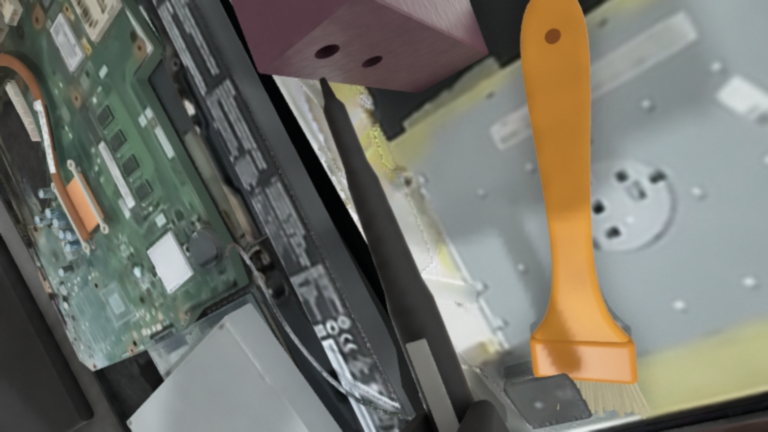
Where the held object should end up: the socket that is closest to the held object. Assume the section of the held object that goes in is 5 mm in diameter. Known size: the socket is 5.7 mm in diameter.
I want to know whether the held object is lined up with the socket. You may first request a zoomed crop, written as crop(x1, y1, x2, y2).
crop(210, 0, 440, 230)
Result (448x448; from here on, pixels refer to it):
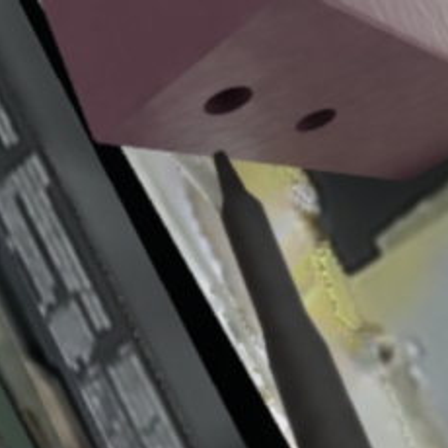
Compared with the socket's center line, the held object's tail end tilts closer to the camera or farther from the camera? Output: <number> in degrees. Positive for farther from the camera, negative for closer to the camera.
-8
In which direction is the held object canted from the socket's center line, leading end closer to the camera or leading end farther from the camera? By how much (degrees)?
Farther, 8°
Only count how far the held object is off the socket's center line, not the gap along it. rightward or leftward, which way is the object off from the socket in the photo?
leftward
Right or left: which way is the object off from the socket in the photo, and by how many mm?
Left, 3.0 mm
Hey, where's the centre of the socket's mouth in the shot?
[228, 101]
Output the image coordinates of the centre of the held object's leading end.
[218, 154]
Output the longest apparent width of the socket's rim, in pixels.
52 px
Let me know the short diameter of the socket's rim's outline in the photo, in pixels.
23 px
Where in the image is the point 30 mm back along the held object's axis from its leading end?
[319, 408]
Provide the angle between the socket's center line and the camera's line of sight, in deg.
67°
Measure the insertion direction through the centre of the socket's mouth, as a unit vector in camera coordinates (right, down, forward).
[-0.36, -0.93, -0.02]
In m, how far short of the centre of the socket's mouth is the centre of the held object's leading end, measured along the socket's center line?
0.0049 m
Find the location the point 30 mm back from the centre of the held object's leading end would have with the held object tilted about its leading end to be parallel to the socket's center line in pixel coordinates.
[317, 412]
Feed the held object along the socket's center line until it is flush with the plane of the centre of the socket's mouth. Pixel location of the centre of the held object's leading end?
[202, 111]
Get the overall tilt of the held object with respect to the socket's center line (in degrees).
8°
